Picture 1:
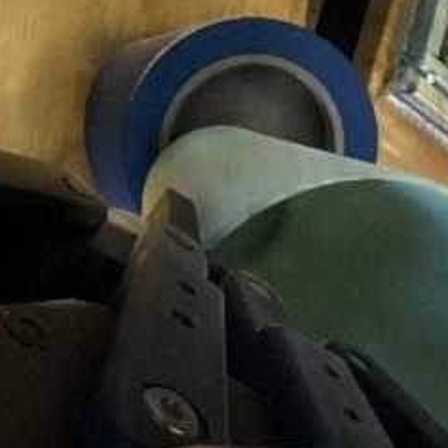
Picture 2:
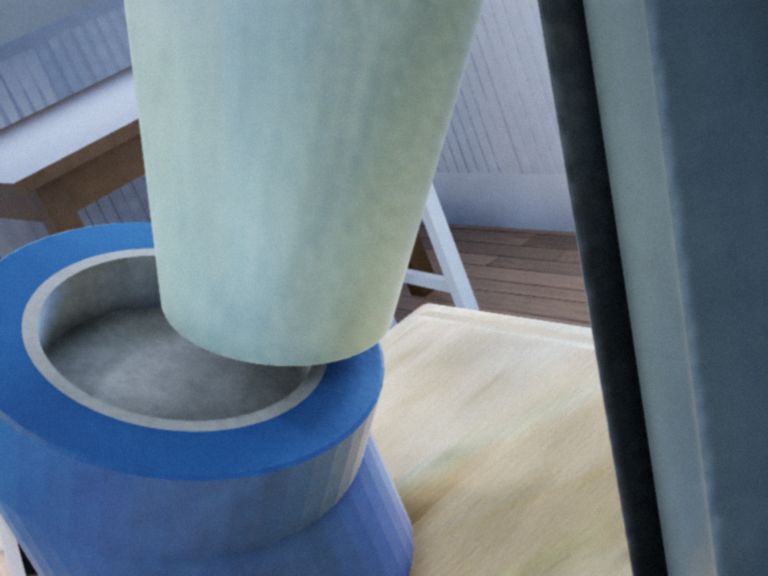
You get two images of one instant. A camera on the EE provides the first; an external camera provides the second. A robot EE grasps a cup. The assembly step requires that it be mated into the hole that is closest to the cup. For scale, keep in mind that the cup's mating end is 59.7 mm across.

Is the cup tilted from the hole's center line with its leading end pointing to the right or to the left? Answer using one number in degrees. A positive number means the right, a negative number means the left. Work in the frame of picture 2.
6
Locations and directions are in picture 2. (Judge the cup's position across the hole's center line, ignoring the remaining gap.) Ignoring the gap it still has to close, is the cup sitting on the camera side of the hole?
No
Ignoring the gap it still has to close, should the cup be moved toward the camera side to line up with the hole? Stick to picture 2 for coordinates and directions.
Yes
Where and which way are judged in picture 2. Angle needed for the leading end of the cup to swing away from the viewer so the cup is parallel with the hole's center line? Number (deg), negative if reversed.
6
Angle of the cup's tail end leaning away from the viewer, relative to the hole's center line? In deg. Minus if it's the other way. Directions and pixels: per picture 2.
6
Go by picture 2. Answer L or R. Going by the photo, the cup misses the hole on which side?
R
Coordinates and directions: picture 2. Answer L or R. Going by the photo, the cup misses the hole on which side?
R
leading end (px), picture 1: [216, 197]
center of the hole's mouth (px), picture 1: [253, 147]
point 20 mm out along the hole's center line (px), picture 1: [260, 158]
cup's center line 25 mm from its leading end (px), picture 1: [232, 219]
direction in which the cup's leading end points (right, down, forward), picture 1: [-0.26, -0.12, 0.96]
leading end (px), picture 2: [278, 308]
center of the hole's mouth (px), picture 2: [180, 329]
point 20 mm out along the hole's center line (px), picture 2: [190, 259]
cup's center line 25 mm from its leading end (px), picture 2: [285, 214]
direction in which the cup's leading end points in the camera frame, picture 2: [-0.12, 0.89, 0.45]
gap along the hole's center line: 6 mm
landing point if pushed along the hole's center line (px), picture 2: [273, 330]
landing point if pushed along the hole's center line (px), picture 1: [215, 193]
